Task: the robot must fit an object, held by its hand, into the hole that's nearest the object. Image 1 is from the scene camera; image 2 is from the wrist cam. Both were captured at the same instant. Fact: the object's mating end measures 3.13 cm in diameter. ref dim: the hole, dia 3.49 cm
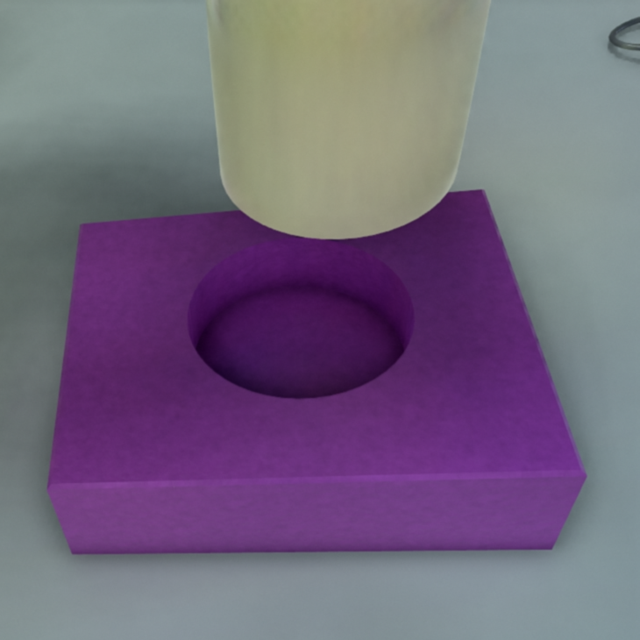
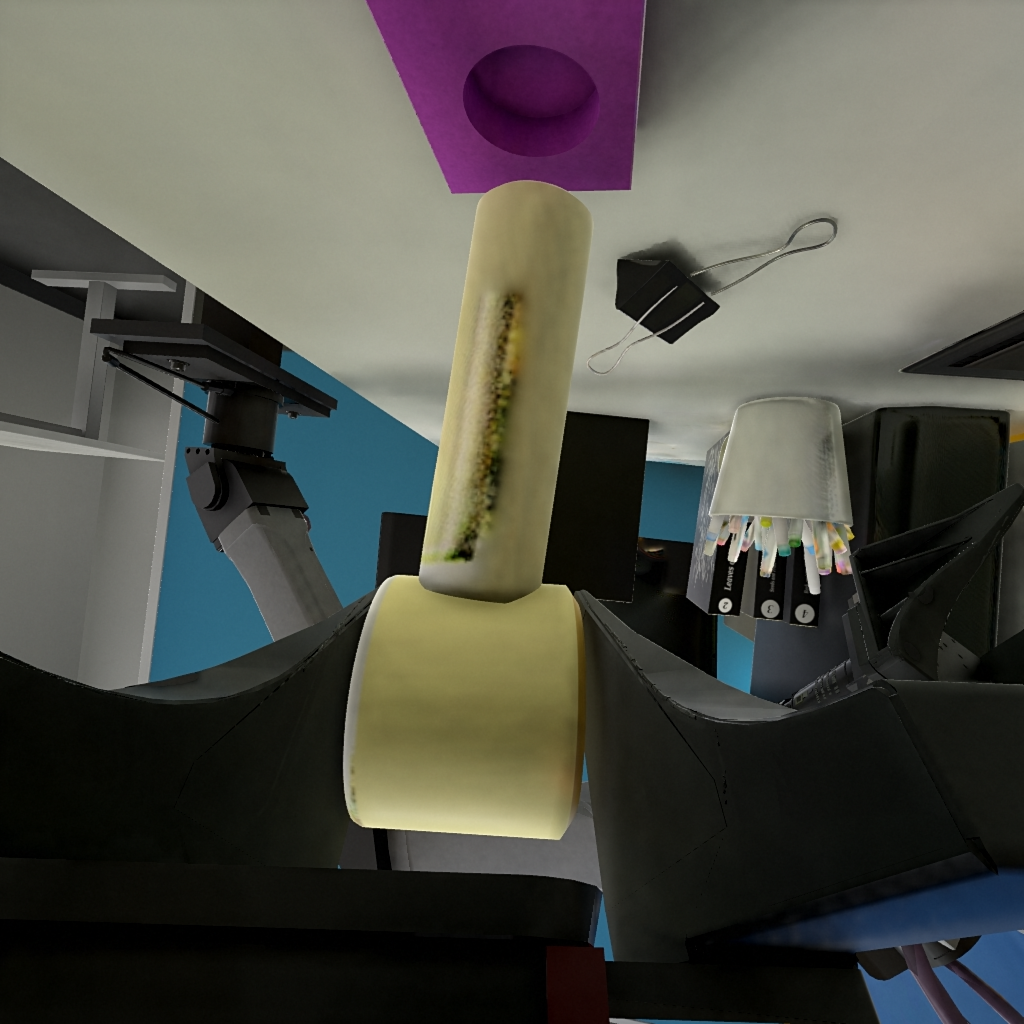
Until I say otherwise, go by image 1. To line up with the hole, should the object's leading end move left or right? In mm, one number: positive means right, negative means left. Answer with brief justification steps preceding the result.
Leading end at (334, 176), hole at (297, 311)
Gap along the axis ≈ 24.4 mm
Pushed straight in, it lands at (327, 299)
Its miss has a component of 30.5 px right
Scale that way ≈ 6.5 px/mm
Offset = 30.5 / 6.5 = 4.7 mm
So: -4.7
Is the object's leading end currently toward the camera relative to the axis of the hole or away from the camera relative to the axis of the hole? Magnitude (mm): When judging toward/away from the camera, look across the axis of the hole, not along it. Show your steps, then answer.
Image 1: leading end at (334, 176), hole at (297, 311)
Image 2: leading end at (533, 212), hole at (530, 108)
Let g be the gap along the axis, d the offset away from image 1's camera, and s the offset to the right in image 1
s ≈ 4.7 mm
In image 1 it looks 18.7 mm out along the axis: 0.69 g + 0.73 d - 0.02 s = 18.7
In image 2 it looks 3.4 mm across the axis (right is positive): 0.99 d + 0.11 s = 3.4
Solving: g = 24.2 mm, d = 2.9 mm
So: Away, 2.9 mm
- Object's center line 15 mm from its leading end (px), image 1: (339, 81)
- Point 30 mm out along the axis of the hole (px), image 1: (299, 157)
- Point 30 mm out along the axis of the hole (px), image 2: (519, 222)
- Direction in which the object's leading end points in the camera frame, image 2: [0.10, -0.99, 0.03]
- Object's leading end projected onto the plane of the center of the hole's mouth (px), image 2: (542, 122)
